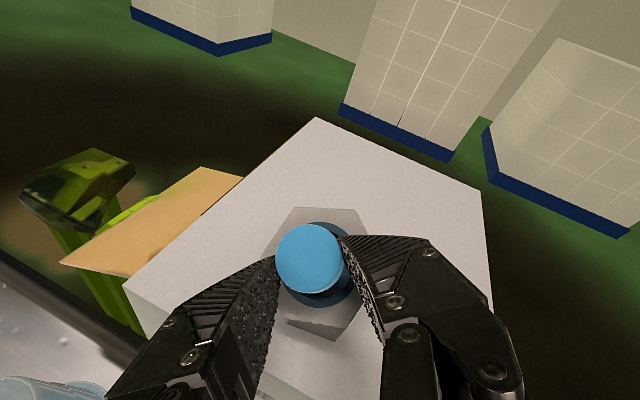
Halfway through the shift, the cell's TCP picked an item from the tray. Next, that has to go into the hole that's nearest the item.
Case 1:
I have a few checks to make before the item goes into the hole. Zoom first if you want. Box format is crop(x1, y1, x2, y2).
crop(250, 170, 410, 330)
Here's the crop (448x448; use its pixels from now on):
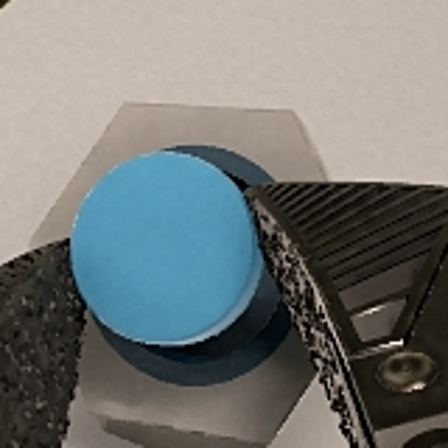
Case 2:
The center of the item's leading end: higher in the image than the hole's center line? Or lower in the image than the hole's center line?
Higher
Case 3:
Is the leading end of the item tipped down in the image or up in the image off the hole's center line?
Down
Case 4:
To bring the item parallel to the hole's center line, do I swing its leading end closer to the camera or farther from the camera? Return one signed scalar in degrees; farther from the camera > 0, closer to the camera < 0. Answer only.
-8
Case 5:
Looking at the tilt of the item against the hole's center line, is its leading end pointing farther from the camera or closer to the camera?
Farther
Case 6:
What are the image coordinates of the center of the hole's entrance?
(190, 261)
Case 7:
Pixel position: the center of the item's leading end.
(174, 251)
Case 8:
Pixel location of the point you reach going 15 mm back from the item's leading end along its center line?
(161, 244)
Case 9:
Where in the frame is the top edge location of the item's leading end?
(175, 164)
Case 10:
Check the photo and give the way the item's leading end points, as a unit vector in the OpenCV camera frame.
[0.12, 0.29, 0.95]
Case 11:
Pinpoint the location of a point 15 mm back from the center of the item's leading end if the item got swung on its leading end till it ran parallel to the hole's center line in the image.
(149, 251)
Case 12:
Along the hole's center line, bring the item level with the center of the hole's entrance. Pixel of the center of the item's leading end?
(189, 251)
